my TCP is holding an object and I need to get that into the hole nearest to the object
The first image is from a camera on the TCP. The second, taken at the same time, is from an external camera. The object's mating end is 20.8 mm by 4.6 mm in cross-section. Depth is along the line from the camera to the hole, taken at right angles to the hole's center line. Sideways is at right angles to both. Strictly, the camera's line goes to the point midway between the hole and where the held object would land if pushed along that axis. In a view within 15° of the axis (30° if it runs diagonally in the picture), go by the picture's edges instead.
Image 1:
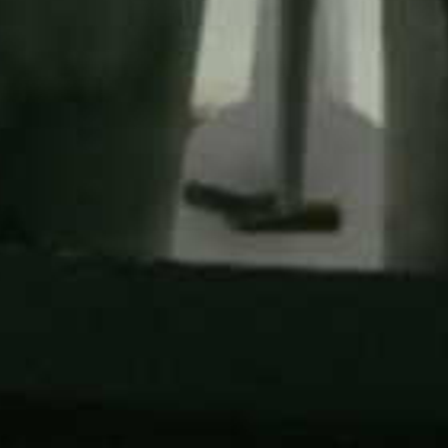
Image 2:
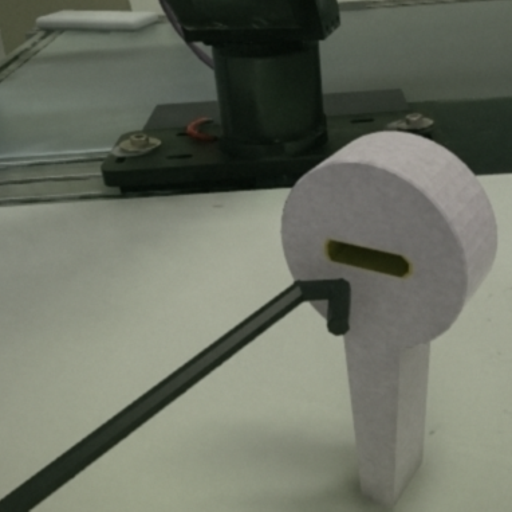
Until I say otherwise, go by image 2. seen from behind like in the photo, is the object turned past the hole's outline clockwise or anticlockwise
anticlockwise

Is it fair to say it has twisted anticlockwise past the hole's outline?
Yes

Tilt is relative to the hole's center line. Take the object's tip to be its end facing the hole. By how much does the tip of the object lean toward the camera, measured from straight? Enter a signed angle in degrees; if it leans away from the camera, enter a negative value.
16.0°

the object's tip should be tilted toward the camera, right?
no

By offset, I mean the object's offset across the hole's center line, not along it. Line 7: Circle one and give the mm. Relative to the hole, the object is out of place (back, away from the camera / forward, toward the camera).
Forward, toward the camera, 3.4 mm

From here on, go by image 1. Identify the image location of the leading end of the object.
[244, 214]

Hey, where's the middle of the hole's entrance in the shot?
[282, 217]

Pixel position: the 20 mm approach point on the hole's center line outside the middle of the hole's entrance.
[253, 198]

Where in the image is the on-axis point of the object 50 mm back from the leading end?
[240, 110]

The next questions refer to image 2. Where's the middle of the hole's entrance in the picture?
[367, 258]

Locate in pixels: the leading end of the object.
[346, 283]

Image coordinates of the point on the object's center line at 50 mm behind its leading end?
[169, 422]

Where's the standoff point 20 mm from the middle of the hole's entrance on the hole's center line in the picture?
[325, 298]

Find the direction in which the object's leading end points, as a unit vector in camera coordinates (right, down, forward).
[0.70, -0.46, 0.55]

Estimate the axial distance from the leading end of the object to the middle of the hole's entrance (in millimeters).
15.3 mm

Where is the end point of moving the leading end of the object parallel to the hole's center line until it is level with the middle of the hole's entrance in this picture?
[377, 253]

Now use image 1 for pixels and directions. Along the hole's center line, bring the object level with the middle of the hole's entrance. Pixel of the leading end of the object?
[267, 228]

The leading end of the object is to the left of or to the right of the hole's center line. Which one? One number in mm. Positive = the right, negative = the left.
-2.9

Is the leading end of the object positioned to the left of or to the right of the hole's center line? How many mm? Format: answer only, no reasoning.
left, 2.9 mm
